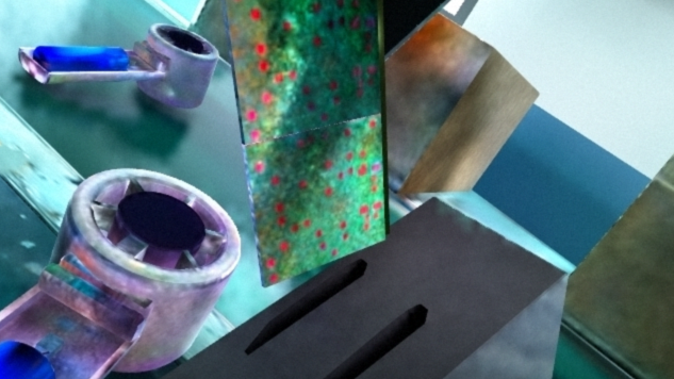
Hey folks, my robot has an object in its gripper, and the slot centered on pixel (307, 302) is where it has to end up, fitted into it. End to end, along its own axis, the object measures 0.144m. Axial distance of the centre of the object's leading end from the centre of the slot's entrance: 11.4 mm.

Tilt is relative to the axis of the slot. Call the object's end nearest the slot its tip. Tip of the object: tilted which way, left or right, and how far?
9° to the left
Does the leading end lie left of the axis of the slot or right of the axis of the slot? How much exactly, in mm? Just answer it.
7.3 mm right
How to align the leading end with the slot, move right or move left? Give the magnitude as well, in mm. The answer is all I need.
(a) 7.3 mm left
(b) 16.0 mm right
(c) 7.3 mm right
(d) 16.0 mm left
a
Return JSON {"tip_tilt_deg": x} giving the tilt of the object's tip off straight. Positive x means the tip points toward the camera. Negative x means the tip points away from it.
{"tip_tilt_deg": 16}
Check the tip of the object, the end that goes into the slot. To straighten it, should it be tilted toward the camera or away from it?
Away from it
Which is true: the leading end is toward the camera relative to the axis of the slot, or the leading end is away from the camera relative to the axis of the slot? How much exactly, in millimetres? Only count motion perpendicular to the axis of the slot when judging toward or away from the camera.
0.3 mm away
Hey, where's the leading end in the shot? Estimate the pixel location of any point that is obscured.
x=329, y=257
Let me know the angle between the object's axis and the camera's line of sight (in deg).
63
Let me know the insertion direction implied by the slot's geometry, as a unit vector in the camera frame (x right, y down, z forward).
[0.13, 0.74, 0.66]
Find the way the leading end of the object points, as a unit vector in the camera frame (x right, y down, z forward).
[0.05, 0.91, 0.41]
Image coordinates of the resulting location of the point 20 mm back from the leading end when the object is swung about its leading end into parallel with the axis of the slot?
x=311, y=181
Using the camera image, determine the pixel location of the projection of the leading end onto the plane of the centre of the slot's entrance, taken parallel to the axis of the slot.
x=338, y=293
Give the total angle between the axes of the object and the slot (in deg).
18
